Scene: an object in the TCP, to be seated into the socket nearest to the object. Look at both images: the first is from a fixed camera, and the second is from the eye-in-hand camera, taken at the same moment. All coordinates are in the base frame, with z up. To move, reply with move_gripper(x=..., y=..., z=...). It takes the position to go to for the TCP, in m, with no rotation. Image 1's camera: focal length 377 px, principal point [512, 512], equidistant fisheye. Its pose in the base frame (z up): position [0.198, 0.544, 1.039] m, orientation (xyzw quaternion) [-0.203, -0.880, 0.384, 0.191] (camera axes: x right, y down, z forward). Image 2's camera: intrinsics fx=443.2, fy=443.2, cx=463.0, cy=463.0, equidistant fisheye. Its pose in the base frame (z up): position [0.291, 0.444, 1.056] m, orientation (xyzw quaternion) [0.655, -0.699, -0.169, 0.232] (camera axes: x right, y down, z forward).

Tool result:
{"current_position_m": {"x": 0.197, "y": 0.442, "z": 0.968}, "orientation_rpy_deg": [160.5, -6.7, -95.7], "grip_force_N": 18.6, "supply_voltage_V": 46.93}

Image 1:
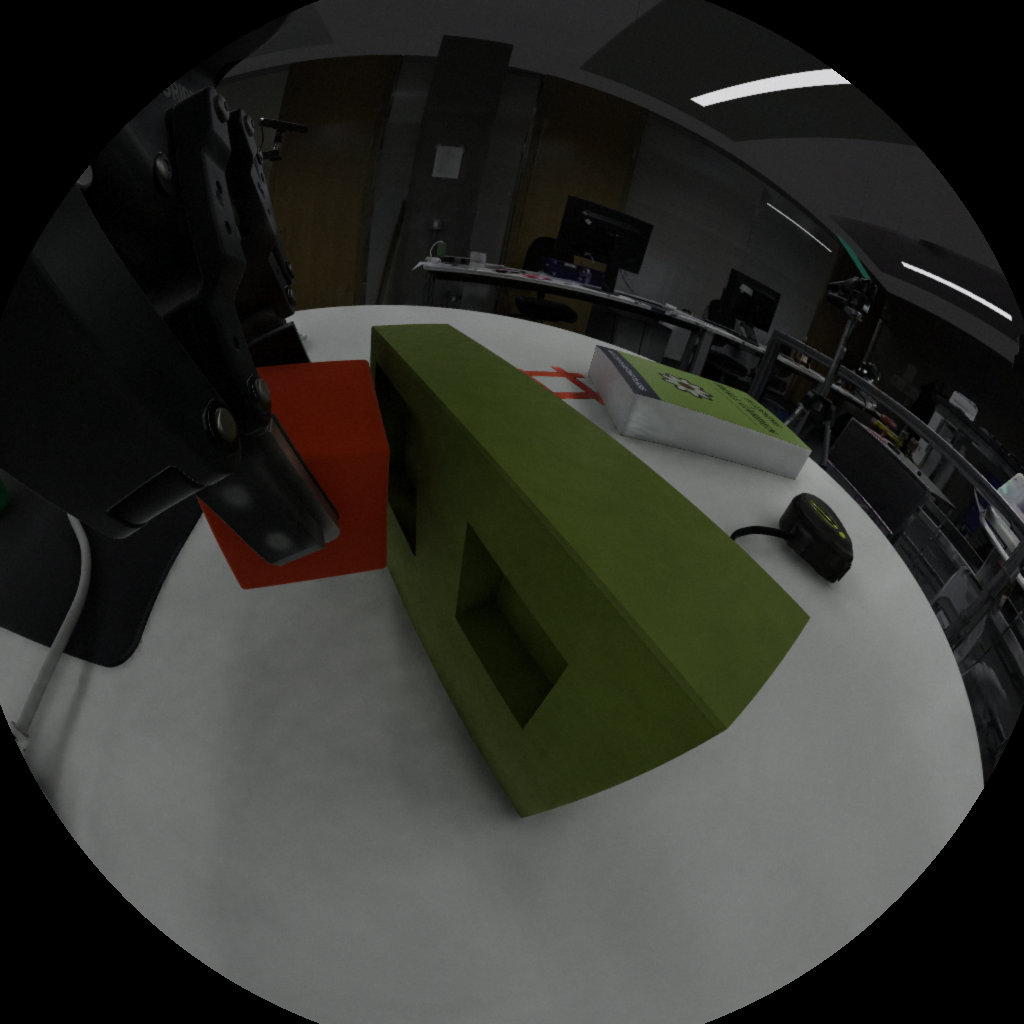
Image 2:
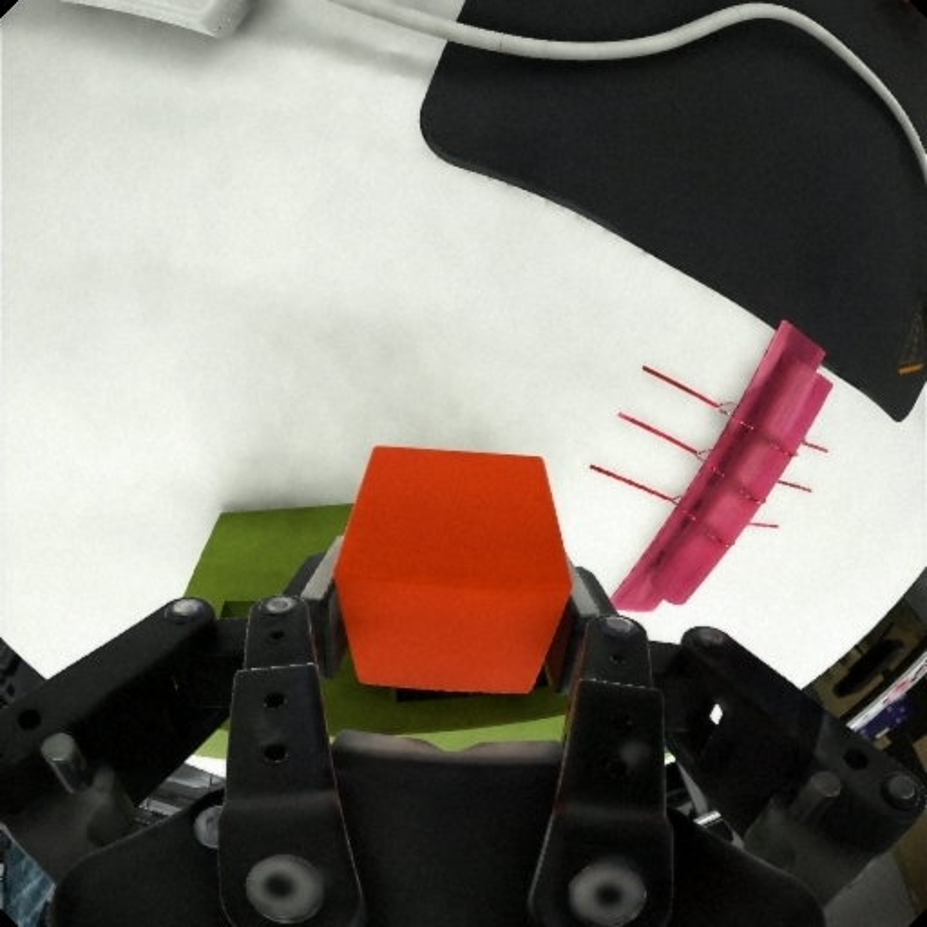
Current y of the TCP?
0.442 m
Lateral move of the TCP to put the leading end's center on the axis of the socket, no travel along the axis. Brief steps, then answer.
Now at {"x": 0.197, "y": 0.442, "z": 0.968}
Move by {"x": 0.000, "y": -0.006, "z": -0.002}
x: 0.197 + 0.000 = 0.197
y: 0.442 - 0.006 = 0.436
z: 0.968 - 0.002 = 0.966
So: move_gripper(x=0.197, y=0.436, z=0.966)
